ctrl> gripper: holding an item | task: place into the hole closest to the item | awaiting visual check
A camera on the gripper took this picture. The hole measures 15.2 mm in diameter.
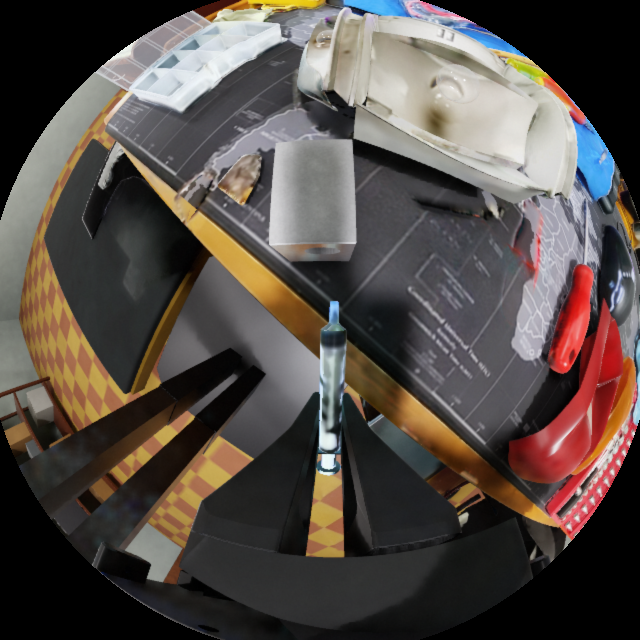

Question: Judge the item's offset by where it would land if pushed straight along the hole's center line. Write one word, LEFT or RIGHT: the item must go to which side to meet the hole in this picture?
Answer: LEFT
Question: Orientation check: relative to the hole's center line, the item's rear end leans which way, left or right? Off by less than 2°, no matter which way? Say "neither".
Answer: neither
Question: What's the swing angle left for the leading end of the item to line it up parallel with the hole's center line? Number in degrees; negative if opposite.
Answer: +1
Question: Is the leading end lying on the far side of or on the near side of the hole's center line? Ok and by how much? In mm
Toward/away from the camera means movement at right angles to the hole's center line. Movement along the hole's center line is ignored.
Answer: Near side, 0.3 mm
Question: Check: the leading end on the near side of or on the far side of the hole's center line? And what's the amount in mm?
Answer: Near side, 0.3 mm
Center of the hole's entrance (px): [322, 251]
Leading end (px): [334, 301]
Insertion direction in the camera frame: [0.01, -1.00, -0.10]
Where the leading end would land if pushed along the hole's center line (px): [334, 251]
